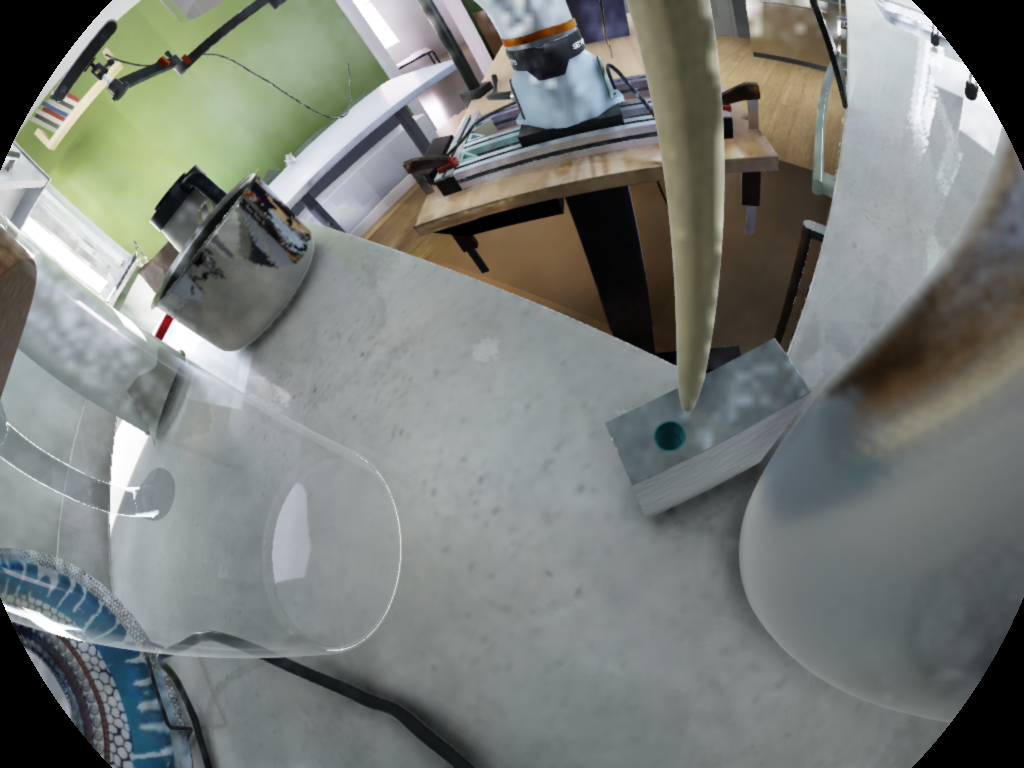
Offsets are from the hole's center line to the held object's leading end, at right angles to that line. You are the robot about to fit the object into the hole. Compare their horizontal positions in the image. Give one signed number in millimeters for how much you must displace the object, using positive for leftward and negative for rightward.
+3.6 mm
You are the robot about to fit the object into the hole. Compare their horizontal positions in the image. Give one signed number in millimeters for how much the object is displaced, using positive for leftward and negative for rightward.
-3.6 mm
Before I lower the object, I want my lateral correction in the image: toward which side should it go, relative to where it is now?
The left.
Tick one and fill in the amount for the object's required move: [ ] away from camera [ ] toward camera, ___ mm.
Toward camera, 5.4 mm
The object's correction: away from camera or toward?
Toward the camera.
